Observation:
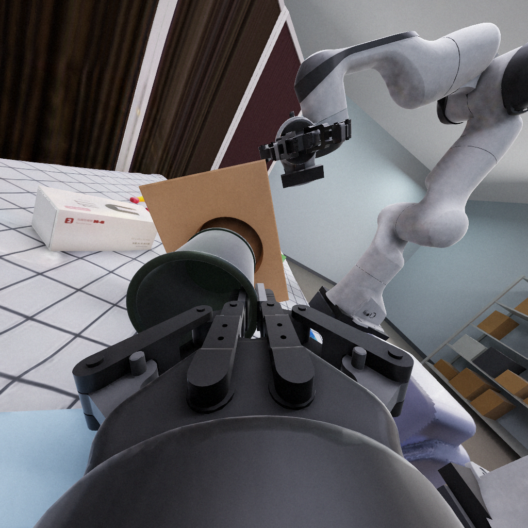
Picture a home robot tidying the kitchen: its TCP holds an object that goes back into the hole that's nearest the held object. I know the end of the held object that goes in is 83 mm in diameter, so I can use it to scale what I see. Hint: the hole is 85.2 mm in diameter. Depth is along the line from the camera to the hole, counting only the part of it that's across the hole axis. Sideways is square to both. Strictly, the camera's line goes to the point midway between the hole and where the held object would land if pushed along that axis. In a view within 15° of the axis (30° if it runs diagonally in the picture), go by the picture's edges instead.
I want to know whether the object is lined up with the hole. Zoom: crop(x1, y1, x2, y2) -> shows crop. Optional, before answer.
crop(150, 180, 290, 320)
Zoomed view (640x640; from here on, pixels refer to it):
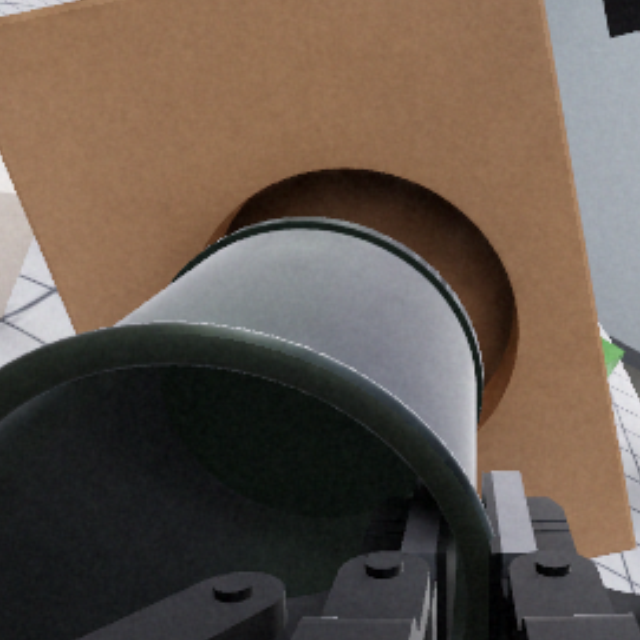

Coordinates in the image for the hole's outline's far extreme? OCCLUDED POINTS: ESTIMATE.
(304, 469)

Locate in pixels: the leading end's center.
(319, 379)

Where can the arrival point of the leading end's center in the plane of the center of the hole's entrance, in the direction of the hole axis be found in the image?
(324, 365)

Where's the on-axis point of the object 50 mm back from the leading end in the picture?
(276, 471)

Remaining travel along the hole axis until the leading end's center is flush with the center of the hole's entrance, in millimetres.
9.7 mm

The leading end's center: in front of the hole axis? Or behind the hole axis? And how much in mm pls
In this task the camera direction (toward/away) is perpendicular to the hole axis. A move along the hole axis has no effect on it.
behind, 11.3 mm

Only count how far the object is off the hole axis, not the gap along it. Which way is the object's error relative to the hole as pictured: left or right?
Left

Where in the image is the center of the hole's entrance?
(355, 334)

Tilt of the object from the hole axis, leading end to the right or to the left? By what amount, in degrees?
right, 1°

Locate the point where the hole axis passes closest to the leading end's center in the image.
(351, 346)

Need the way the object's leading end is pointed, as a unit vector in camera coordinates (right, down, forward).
[-0.05, -0.37, 0.93]

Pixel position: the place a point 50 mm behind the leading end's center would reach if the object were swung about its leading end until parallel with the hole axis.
(282, 472)
